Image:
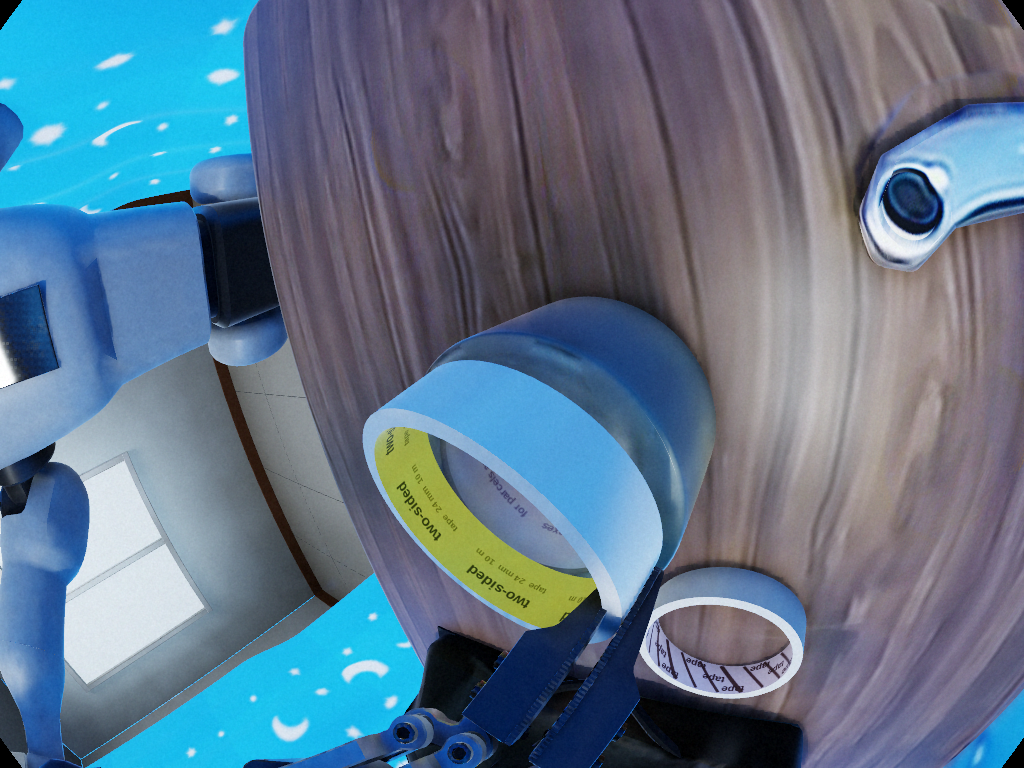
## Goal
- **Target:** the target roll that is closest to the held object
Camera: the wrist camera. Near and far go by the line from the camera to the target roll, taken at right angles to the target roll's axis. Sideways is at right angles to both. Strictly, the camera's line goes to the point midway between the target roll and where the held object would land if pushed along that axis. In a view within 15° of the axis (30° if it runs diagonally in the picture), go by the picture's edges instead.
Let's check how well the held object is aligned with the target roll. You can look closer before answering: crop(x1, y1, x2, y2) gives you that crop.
crop(270, 90, 850, 670)
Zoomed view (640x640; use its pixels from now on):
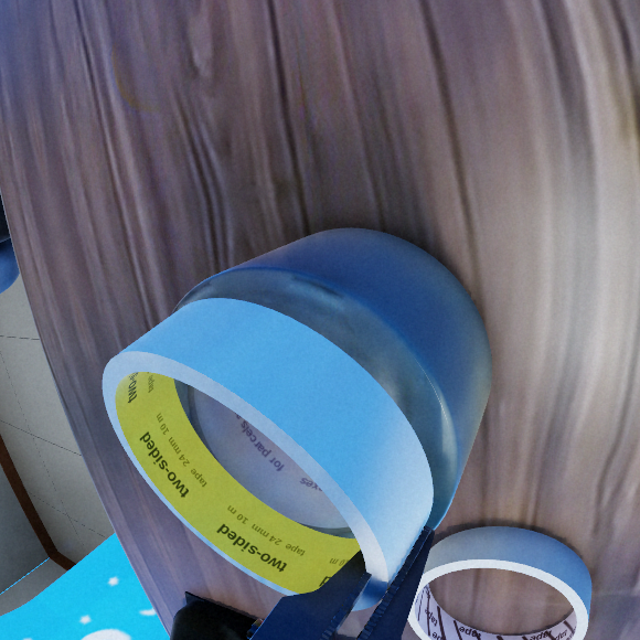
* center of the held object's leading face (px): [278, 443]
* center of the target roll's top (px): [282, 440]
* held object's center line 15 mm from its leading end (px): [246, 478]
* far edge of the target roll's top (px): [216, 504]
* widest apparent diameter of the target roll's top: 342 px
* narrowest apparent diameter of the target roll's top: 247 px
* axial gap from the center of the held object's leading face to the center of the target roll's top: 14.4 mm
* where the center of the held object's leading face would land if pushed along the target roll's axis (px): [302, 418]
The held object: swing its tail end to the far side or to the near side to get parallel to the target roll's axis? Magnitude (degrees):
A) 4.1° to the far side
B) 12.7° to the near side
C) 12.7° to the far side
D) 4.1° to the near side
B
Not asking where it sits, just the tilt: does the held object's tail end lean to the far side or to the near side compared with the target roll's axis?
far side
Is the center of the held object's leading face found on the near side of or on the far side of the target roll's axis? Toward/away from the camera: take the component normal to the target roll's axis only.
near side
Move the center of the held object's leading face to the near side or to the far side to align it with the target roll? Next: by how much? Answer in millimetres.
13.4 mm to the far side
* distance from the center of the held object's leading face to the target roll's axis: 13.4 mm
